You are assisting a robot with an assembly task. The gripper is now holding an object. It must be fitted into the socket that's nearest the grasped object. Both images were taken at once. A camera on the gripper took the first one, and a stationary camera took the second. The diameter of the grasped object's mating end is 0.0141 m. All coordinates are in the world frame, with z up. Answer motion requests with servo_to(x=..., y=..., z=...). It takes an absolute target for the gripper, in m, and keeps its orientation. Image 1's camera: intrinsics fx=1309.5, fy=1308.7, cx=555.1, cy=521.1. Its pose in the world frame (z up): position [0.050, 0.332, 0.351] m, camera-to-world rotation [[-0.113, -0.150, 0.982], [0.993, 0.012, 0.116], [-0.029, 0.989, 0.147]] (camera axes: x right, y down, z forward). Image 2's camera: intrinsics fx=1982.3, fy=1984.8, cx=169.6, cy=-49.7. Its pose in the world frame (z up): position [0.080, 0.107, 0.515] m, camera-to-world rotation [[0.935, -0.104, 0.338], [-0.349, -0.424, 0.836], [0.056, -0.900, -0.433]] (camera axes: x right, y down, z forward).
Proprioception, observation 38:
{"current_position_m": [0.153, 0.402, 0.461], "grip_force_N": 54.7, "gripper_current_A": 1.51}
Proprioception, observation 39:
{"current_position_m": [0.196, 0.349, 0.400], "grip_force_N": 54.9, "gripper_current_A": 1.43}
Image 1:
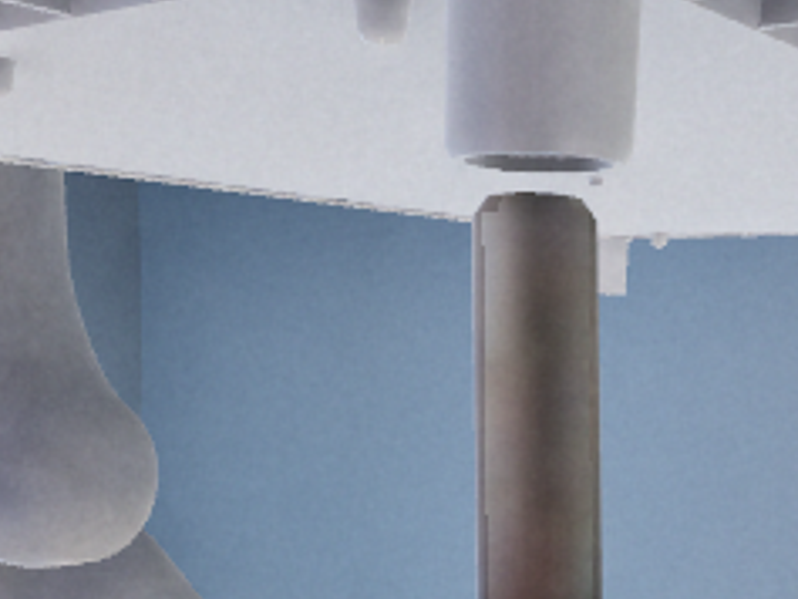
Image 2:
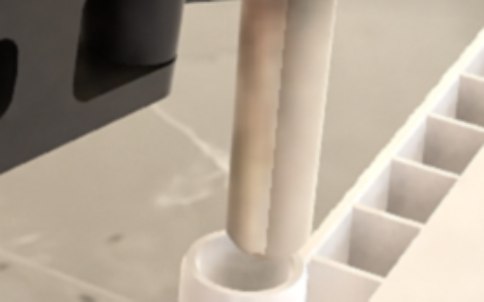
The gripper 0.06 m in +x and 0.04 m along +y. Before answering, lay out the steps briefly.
Now at [0.196, 0.349, 0.400]
Move by [0.060, 0.040, 0.000]
x: 0.196 + 0.060 = 0.256
y: 0.349 + 0.040 = 0.389
z: 0.400 + 0.000 = 0.400
Final answer: servo_to(x=0.256, y=0.389, z=0.400)

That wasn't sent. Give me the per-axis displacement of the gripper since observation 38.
[0.043, -0.053, -0.061]

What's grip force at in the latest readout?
54.9 N
